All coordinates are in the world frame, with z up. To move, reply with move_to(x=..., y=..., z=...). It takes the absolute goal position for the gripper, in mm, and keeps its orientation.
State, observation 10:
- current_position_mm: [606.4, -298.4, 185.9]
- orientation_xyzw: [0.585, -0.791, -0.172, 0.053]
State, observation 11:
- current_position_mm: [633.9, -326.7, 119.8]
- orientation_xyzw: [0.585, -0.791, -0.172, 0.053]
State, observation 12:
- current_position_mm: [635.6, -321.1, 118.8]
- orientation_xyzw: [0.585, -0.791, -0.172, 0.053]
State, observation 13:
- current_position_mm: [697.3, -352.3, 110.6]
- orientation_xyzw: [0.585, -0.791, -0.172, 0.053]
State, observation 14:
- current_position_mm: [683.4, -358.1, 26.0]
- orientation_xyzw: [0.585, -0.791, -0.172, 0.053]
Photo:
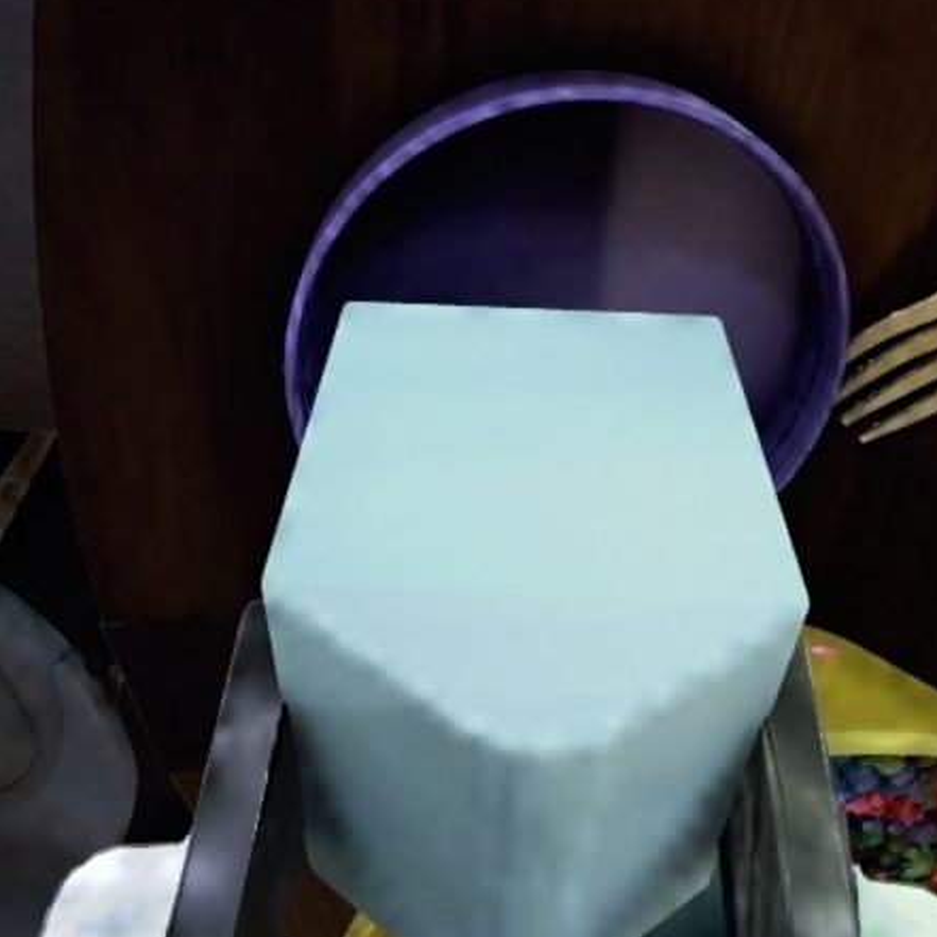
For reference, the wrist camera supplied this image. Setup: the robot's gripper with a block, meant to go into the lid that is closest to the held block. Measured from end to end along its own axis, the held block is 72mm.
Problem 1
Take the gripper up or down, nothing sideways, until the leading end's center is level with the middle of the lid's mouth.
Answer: move_to(x=683.4, y=-358.1, z=6.8)
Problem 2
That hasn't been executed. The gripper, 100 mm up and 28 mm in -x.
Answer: move_to(x=655.4, y=-358.1, z=126.0)
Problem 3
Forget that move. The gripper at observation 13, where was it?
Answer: [697.3, -352.3, 110.6]
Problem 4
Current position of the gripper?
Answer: [683.4, -358.1, 26.0]
